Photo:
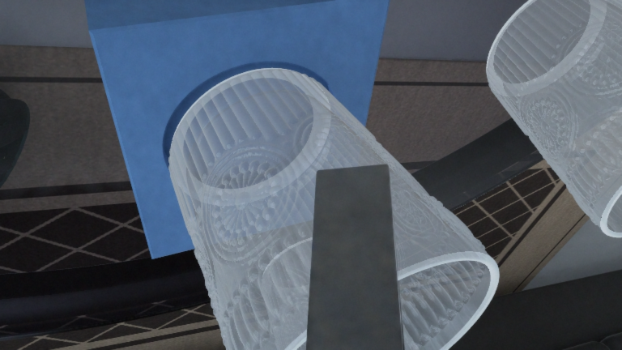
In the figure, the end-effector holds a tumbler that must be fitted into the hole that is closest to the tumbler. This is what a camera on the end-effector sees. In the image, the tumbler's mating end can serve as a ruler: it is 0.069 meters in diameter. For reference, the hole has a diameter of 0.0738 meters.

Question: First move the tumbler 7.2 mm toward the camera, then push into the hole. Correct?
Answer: Not yet. That move goes the wrong way. Swing the tumbler's back end 7 degrees left, pivoting on its leading end. Shift the tumbler 7.2 mm away from the camera. Then guide it straight in.
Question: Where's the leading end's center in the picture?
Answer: [251, 137]
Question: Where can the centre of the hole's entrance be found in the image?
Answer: [255, 137]
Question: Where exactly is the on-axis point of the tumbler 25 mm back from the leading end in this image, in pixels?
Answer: [277, 179]
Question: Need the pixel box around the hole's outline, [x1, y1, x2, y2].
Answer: [163, 61, 338, 199]
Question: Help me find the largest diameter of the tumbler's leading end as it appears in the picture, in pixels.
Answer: 165
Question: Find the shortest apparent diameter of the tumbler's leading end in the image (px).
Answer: 116
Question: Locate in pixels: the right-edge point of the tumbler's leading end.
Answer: [322, 101]
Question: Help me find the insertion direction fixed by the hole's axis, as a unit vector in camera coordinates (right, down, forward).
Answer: [-0.34, -0.71, 0.62]
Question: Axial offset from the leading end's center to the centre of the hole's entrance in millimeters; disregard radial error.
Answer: 6.0 mm
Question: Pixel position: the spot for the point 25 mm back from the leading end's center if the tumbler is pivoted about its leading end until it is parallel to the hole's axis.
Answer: [270, 183]
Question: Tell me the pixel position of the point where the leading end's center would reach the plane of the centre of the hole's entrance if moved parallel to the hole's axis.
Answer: [247, 127]
